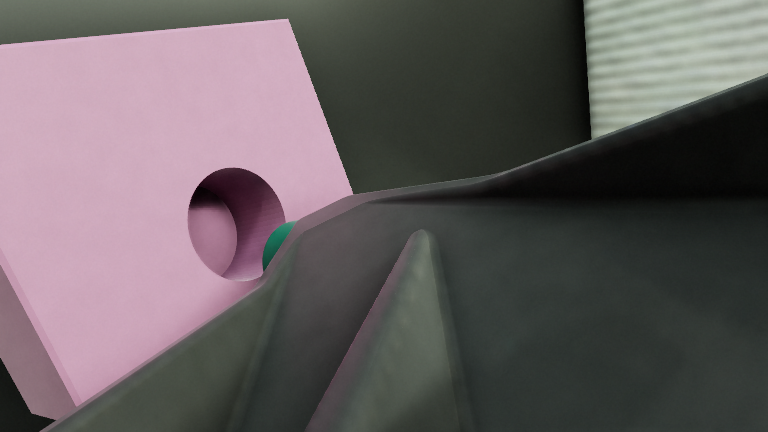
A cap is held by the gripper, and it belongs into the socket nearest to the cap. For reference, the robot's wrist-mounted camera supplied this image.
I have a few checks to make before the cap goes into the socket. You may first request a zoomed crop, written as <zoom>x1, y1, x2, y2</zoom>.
<zoom>110, 122, 420, 432</zoom>
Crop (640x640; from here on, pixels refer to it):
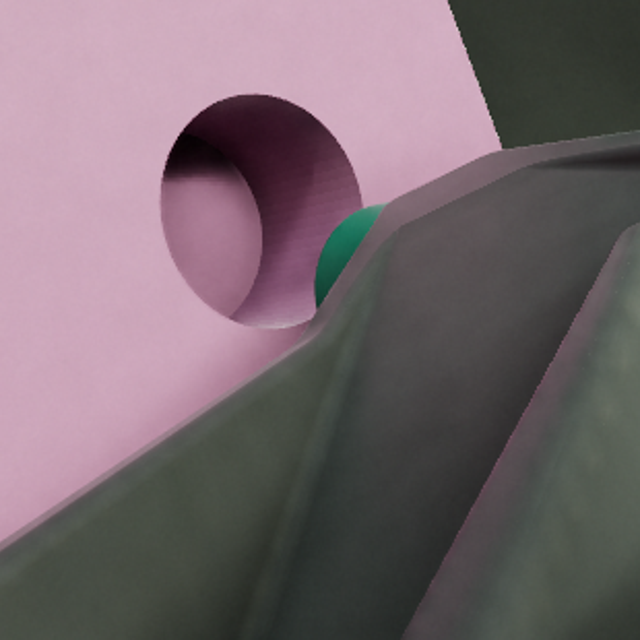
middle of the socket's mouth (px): (270, 210)
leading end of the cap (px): (383, 286)
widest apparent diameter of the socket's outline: 237 px
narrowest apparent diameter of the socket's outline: 200 px
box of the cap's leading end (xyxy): [311, 204, 448, 370]
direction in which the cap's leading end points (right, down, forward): [-0.72, 0.07, 0.69]
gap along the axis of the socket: 2.4 mm
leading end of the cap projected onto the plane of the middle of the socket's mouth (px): (368, 288)
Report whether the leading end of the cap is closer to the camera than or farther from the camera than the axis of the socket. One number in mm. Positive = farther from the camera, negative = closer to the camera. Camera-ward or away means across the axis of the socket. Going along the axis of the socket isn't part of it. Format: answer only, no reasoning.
+10.2
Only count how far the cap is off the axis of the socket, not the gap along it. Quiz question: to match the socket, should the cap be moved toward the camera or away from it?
Toward it
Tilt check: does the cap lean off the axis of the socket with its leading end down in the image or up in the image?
up
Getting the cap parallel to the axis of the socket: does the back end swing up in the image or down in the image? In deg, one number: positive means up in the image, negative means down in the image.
+4
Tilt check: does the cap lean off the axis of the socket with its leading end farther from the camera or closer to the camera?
farther
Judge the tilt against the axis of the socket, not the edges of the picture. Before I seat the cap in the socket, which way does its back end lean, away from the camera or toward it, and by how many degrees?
Toward the camera, by 6 degrees.
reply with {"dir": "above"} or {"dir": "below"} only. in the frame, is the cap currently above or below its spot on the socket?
{"dir": "below"}
